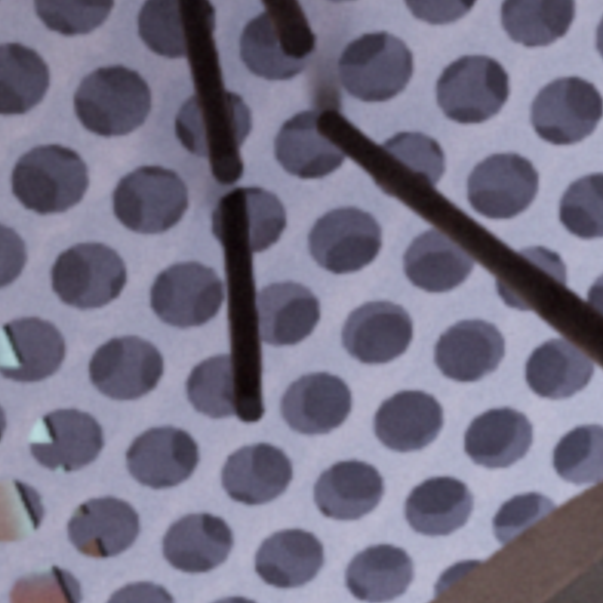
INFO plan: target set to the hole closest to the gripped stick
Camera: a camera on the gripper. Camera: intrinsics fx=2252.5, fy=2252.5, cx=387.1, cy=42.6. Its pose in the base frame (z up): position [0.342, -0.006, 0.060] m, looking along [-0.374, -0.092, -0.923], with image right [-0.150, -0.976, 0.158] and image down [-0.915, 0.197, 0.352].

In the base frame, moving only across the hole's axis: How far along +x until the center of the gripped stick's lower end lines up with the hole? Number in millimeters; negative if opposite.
-2
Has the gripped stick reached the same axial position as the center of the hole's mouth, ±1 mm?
Yes
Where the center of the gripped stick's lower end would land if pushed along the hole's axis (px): (329, 121)
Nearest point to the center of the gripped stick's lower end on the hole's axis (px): (313, 148)
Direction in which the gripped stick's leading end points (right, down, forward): [-0.26, -0.15, 0.95]
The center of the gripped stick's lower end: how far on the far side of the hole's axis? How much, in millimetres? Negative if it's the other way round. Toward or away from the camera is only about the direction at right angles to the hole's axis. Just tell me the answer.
-2
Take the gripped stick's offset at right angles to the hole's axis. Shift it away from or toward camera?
Away
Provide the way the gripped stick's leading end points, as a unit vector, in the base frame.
[-0.18, 0.14, -0.97]
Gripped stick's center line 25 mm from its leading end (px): (392, 174)
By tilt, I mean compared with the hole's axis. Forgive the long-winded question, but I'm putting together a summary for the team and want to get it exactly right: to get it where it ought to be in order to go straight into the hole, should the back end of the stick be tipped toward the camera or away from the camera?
Away
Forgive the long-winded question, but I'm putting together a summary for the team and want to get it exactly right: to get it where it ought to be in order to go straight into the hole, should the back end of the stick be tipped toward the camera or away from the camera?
Away
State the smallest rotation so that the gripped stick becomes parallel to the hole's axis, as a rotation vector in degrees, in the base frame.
[-8, -10, 0]
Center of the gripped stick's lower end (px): (330, 124)
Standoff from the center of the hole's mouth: 1 mm
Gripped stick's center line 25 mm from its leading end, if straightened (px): (365, 226)
